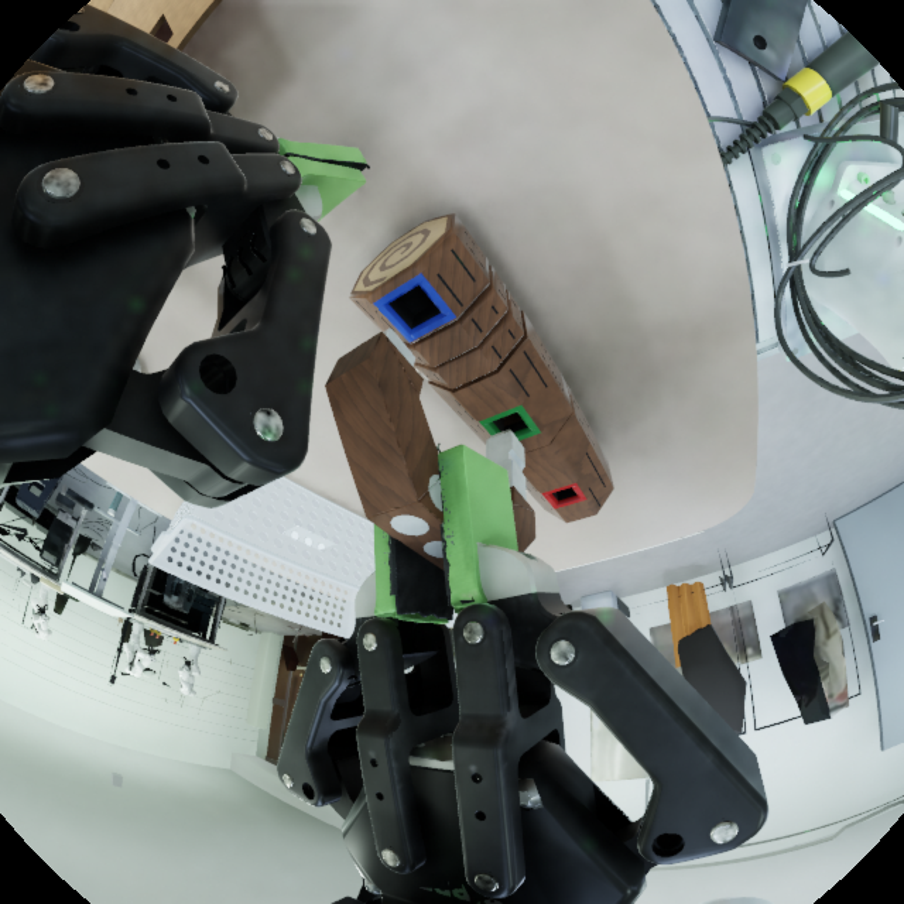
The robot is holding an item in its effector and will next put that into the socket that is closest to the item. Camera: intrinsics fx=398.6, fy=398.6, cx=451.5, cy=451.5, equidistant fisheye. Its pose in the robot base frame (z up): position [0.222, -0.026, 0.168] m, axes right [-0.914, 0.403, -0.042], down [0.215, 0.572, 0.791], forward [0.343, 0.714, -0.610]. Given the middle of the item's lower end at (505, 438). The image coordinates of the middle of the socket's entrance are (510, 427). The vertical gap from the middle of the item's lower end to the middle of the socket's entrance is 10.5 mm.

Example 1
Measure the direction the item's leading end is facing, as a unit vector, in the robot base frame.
[-0.01, 0.09, -1.00]

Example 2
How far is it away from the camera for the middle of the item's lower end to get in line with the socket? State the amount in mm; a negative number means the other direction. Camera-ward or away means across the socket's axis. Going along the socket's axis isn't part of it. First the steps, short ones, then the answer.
Leading end at (505, 438), socket at (510, 427)
Gap along the axis ≈ 10.5 mm
Pushed straight in, it lands at (504, 420)
Its miss has a component of 7.6 px closer to the camera
Scale that way ≈ 1.49 px/mm
Offset = 7.6 / 1.49 = 5.1 mm
Answer: 5.1

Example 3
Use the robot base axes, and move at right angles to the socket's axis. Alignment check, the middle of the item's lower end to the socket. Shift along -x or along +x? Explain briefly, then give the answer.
Move right ≈ 2.7 mm, along [-0.96, 0.26, 0.00]
Move farther from the camera ≈ 5.1 mm, along [0.26, 0.96, 0.00]
x: 2.7 × -0.96 + 5.1 × 0.26 = -1.3 mm
Answer: -x

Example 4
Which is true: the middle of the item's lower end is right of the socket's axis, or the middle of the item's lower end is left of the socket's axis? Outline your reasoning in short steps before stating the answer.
Leading end at (505, 438), socket at (510, 427)
Gap along the axis ≈ 10.5 mm
Pushed straight in, it lands at (504, 420)
Its miss has a component of 6.0 px left
Scale that way ≈ 2.24 px/mm
Offset = 6.0 / 2.24 = 2.7 mm
Answer: Left

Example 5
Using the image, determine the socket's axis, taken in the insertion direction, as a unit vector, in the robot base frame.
[0.00, 0.00, -1.00]

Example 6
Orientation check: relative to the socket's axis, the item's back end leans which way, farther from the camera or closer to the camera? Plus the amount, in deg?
Closer, 5°

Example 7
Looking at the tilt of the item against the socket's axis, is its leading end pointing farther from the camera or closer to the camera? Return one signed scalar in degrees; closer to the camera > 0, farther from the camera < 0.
-5

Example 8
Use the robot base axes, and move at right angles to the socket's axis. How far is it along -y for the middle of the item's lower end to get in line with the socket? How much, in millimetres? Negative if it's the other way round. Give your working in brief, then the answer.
Move right ≈ 2.7 mm, along [-0.96, 0.26, 0.00]
Move farther from the camera ≈ 5.1 mm, along [0.26, 0.96, 0.00]
y: 2.7 × 0.26 + 5.1 × 0.96 = 5.6 mm
Answer: -5.6
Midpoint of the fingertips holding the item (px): (435, 473)
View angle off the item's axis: 46°
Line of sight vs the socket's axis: 49°
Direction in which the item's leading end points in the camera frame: [0.09, -0.74, 0.67]
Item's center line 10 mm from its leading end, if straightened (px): (506, 457)
